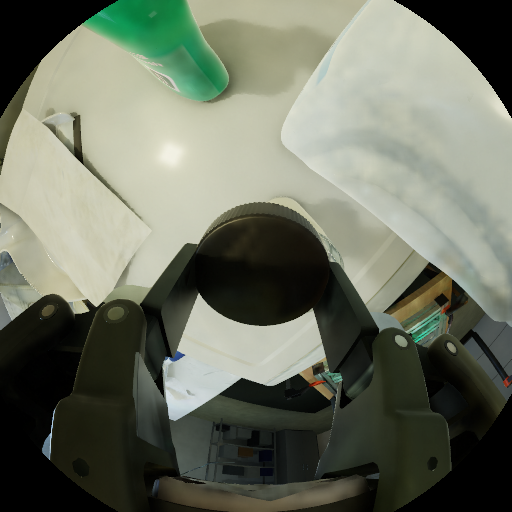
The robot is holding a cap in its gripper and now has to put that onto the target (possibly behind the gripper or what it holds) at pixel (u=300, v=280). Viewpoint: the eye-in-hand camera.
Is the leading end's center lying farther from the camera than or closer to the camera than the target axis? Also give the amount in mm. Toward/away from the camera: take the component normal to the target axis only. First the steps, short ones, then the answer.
Leading end at (261, 262), target at (300, 280)
Gap along the axis ≈ 6.8 mm
Pushed straight on, it lands at (261, 255)
Its miss has a component of 32.4 px closer to the camera
Scale that way ≈ 1.89 px/mm
Offset = 32.4 / 1.89 = 17.1 mm
Answer: Closer, 17.1 mm
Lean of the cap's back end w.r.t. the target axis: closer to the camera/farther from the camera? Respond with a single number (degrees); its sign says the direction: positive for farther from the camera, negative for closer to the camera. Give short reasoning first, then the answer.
Leading end at (261, 262)
10 mm back along its center line: (260, 277)
If it were straight, that would be at (261, 275)
The difference has a component of 2.0 px farther from the camera
At about 2.33 px/mm, that's 2.0 / 2.33 = 0.9 mm
Its back end leans asin(0.9 / 10) = 5° that way, so its leading end points closer to the camera
Answer: 5
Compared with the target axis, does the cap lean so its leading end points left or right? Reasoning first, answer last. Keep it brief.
Leading end at (261, 262)
10 mm back along its center line: (260, 277)
If it were straight, that would be at (261, 275)
The difference has a component of 1.4 px left
At about 2.71 px/mm, that's 1.4 / 2.71 = 0.5 mm
Its back end leans asin(0.5 / 10) = 3° that way, so its leading end points right
Answer: Right
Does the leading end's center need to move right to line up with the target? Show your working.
Leading end at (261, 262), target at (300, 280)
Gap along the axis ≈ 6.8 mm
Pushed straight on, it lands at (261, 255)
Its miss has a component of 34.2 px left
Scale that way ≈ 2.19 px/mm
Offset = 34.2 / 2.19 = 15.6 mm
Answer: Yes
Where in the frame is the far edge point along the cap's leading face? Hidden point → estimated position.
(272, 306)
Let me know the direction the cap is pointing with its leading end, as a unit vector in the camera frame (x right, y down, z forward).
[0.05, -0.52, 0.85]
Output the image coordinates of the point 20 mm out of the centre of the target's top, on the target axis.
(309, 308)
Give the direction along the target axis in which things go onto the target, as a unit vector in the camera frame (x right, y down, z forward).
[0.02, -0.44, 0.90]
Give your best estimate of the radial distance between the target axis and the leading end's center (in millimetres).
23.2 mm
